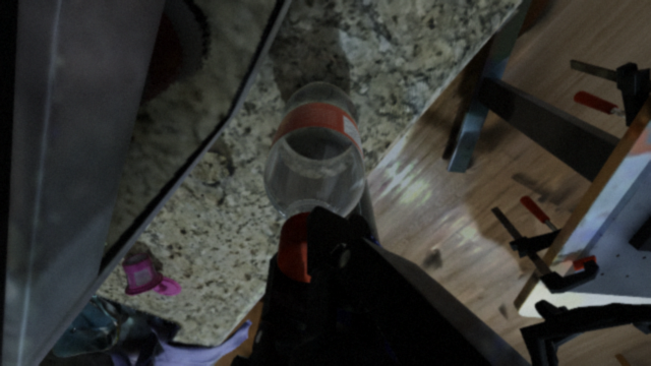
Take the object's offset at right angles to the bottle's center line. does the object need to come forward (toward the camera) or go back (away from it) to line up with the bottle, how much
back, 2.1 mm
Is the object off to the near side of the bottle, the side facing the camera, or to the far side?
near
